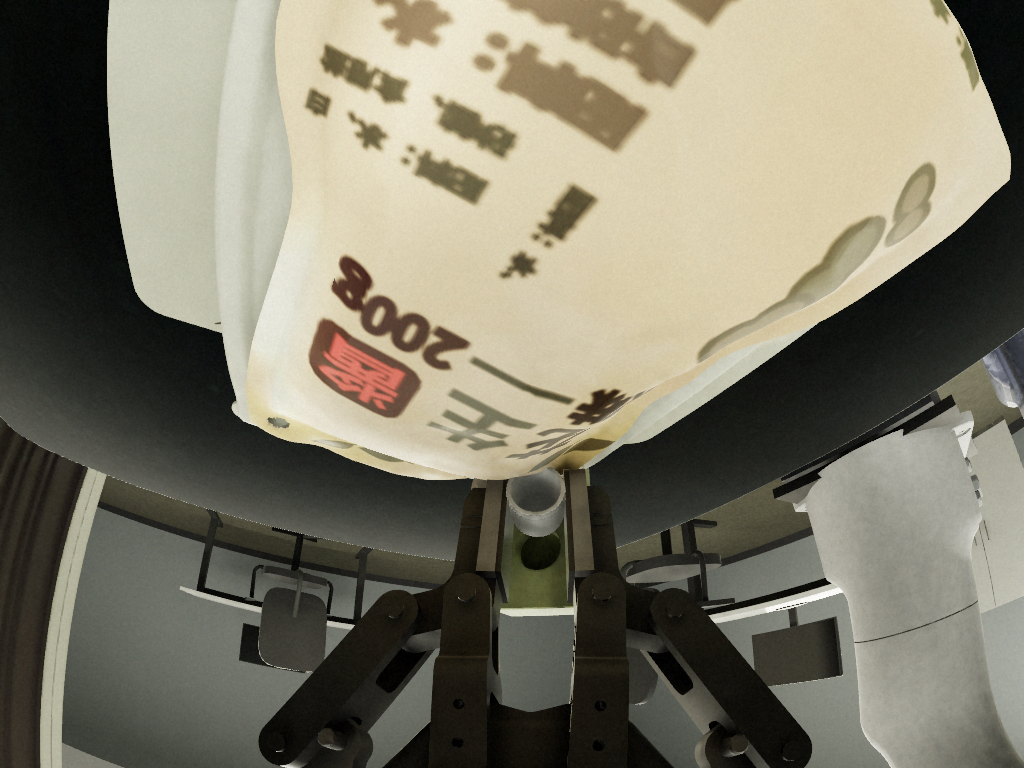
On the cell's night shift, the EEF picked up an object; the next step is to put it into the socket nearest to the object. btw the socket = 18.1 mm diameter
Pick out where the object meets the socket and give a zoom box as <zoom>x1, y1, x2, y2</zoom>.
<zoom>460, 460, 600, 600</zoom>
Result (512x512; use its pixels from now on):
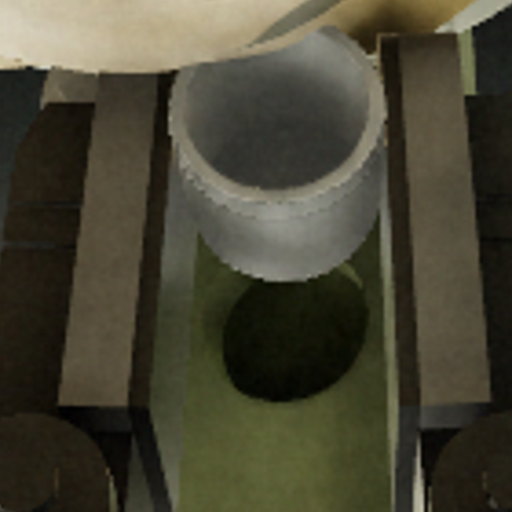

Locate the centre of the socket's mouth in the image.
(283, 319)

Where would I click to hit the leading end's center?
(285, 198)

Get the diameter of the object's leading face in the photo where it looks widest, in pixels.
190

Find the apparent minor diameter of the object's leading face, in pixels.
170

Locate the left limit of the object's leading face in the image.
(191, 200)

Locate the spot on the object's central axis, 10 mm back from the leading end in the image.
(281, 152)

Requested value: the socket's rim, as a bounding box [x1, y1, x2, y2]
[199, 239, 368, 401]

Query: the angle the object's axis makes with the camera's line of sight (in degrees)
23

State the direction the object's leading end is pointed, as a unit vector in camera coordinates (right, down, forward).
[0.09, 0.64, 0.76]

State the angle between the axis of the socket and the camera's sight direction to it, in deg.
17

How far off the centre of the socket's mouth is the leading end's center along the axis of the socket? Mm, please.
30.2 mm

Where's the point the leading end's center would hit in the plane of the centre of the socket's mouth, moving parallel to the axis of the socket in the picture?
(337, 279)

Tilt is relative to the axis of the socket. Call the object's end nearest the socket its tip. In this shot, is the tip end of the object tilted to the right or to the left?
It's tilted to the left.

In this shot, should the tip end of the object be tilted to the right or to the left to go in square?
It should be tilted to the right.

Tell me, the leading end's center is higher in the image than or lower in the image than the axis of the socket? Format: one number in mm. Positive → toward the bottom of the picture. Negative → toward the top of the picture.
-4.0

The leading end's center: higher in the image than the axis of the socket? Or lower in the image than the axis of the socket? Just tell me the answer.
Higher

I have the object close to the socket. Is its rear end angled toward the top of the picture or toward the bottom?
Top

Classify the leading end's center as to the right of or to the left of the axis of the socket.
Right
